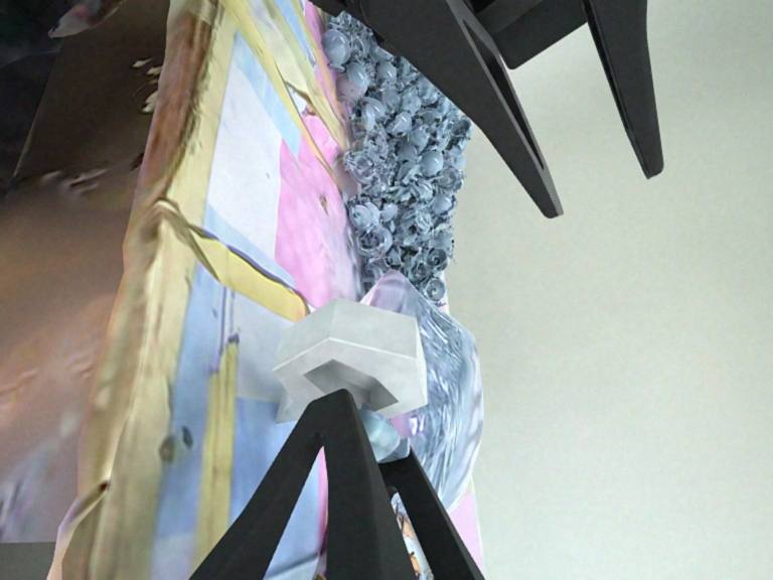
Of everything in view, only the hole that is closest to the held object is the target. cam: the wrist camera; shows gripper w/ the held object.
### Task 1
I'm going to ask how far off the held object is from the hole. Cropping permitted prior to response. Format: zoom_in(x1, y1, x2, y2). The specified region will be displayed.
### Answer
zoom_in(250, 280, 470, 500)
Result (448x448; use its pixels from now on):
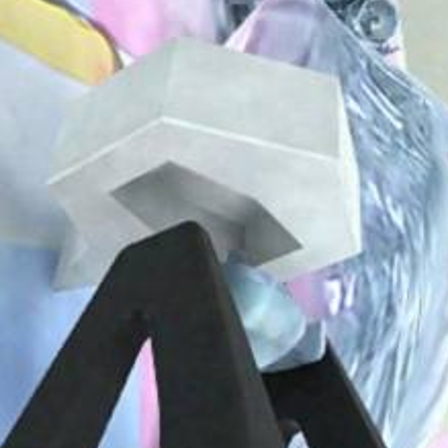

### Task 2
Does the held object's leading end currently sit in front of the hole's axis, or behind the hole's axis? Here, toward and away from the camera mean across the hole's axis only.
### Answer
In front

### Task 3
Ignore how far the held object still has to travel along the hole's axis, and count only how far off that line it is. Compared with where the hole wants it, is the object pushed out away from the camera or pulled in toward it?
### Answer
Pulled in

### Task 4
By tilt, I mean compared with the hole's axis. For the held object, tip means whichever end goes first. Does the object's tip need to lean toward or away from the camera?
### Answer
It needs to lean toward the camera.

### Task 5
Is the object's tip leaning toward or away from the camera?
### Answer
It's leaning away from the camera.

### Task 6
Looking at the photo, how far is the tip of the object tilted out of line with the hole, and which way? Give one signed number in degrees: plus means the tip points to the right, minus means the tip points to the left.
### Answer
2.1°
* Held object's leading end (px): [236, 254]
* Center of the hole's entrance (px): [209, 221]
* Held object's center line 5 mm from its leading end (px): [232, 281]
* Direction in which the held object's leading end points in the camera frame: [0.08, -0.67, 0.74]
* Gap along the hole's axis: 0.73 cm
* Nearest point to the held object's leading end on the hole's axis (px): [204, 258]
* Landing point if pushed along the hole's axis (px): [239, 216]
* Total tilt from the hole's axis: 2.8 degrees
